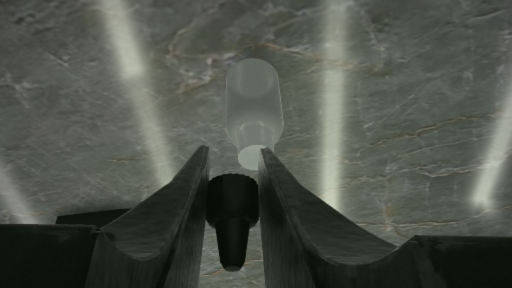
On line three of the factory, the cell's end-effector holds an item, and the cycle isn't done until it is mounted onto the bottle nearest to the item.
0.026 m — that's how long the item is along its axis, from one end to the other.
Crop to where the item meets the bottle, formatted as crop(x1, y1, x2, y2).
crop(90, 50, 320, 280)
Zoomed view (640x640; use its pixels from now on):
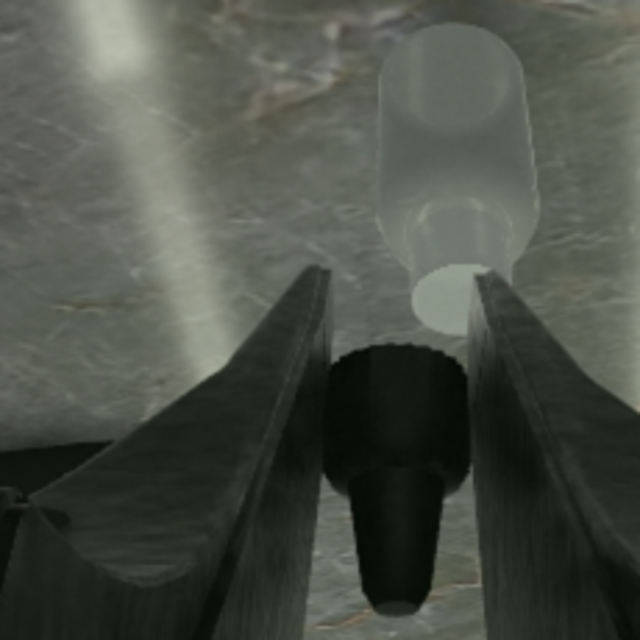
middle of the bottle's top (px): (462, 300)
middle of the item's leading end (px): (396, 378)
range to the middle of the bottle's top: 15.6 cm
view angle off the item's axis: 61°
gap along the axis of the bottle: 13.0 mm
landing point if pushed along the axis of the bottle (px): (396, 293)
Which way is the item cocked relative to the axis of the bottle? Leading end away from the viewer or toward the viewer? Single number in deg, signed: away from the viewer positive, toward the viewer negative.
-13
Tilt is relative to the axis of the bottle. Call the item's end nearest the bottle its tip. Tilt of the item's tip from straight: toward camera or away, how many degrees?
Toward, 13°
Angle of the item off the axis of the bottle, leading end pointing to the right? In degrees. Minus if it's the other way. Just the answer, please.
0
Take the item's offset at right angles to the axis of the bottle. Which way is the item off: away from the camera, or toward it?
toward
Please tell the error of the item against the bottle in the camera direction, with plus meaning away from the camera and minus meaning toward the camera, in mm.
-1.4 mm
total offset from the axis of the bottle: 7.6 mm
